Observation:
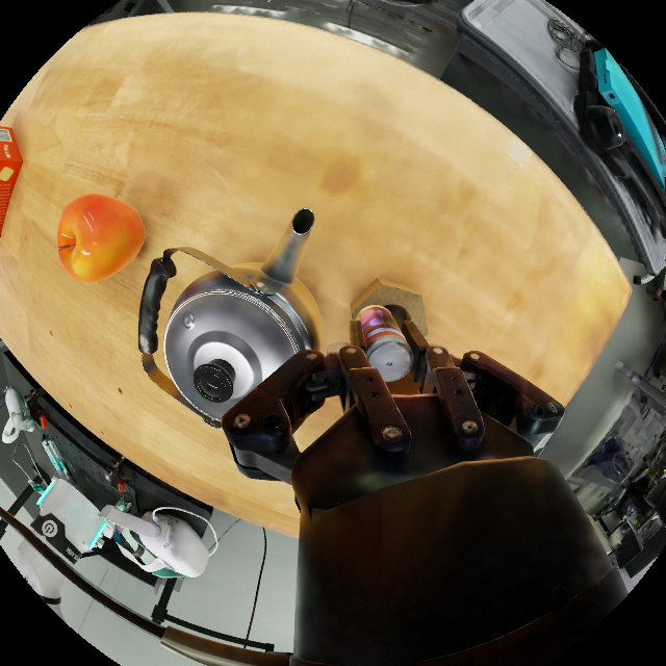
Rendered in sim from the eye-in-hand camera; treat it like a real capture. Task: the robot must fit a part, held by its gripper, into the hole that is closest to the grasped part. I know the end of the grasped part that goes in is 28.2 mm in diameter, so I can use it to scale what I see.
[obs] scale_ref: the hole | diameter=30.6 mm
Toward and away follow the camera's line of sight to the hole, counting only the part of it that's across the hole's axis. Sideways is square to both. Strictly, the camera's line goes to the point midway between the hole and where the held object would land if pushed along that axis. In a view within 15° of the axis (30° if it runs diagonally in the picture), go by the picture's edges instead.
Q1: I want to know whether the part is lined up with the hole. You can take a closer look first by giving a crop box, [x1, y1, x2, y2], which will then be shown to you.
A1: [310, 270, 430, 390]
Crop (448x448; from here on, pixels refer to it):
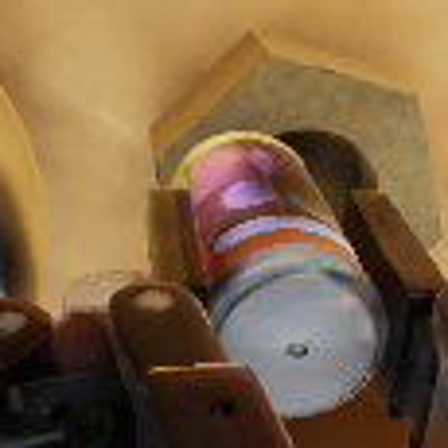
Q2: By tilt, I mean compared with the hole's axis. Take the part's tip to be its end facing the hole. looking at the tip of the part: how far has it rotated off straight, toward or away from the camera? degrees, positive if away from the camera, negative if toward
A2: -5°
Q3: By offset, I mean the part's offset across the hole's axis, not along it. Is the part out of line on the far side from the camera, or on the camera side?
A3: On the camera side, 7.7 mm.
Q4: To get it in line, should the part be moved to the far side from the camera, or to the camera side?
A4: To the far side from the camera, 7.7 mm.
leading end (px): (240, 195)
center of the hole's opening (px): (304, 202)
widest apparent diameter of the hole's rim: 154 px
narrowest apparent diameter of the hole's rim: 141 px
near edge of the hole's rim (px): (273, 134)
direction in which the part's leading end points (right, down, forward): [0.02, -0.44, 0.90]
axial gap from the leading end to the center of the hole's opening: 2.1 mm
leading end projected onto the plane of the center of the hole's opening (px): (238, 191)
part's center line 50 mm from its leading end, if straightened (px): (278, 302)
